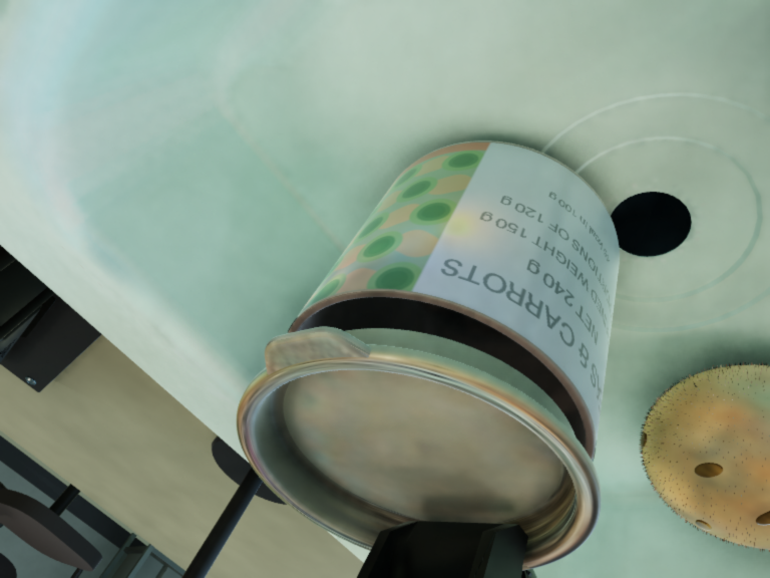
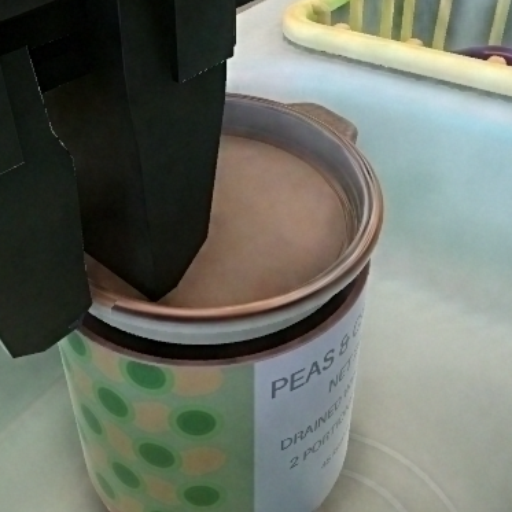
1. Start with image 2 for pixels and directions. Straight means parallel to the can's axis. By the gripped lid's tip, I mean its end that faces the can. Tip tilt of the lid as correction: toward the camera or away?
As correction, the tip should be tilted 6° toward the camera.
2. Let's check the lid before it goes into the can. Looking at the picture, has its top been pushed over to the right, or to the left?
Right
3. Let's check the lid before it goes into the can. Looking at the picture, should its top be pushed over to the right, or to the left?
Left
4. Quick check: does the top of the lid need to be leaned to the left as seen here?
Yes.
